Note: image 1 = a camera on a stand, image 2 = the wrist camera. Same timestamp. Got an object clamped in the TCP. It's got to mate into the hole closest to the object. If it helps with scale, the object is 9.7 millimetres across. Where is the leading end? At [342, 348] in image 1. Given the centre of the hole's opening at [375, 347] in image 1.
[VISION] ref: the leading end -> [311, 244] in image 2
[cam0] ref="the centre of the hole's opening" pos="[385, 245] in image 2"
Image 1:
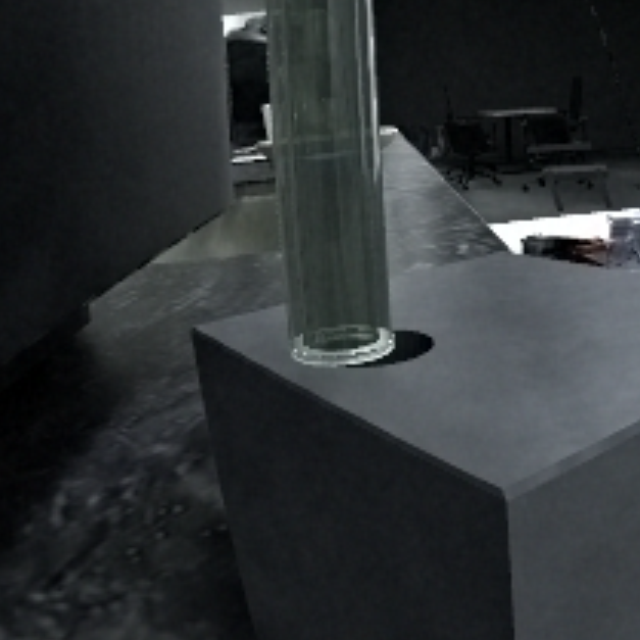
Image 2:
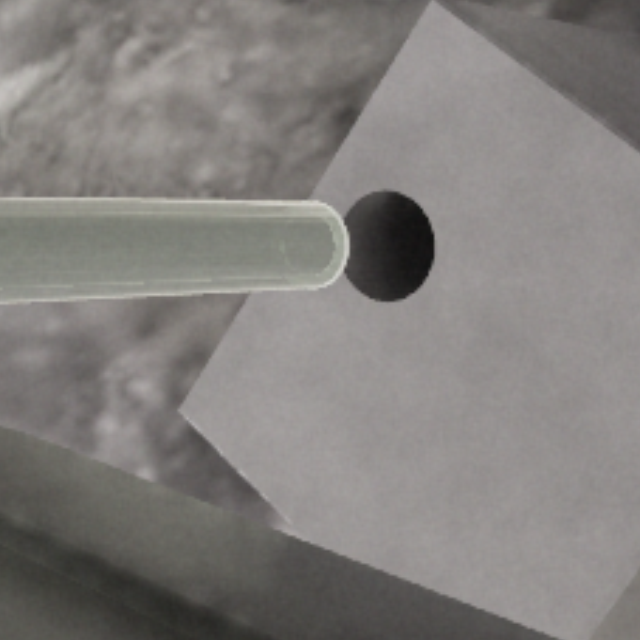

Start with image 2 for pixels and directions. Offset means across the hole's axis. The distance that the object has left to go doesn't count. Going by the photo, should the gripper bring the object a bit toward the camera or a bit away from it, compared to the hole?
A bit toward the camera, 8.1 mm.

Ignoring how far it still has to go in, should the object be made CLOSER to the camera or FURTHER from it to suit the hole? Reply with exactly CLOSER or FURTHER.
CLOSER

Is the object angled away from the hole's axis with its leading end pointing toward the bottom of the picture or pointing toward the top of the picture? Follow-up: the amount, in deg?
1° up

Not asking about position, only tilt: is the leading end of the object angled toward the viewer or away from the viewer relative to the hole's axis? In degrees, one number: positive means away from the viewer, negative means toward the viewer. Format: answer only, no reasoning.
1

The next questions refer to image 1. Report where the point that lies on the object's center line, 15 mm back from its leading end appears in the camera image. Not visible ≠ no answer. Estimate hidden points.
[329, 189]

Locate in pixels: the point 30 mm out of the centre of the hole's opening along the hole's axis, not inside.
[347, 54]

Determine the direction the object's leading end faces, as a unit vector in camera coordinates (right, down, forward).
[0.05, 0.98, 0.20]

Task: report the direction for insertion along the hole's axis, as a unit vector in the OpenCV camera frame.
[0.08, 0.97, 0.21]

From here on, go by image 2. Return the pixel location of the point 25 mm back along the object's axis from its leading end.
[182, 246]

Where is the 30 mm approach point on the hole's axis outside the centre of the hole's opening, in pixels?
[229, 241]

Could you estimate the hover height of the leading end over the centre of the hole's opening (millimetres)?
2.6

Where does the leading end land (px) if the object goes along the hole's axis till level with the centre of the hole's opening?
[323, 244]

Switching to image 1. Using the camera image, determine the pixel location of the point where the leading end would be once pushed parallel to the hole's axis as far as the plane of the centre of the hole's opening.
[345, 374]
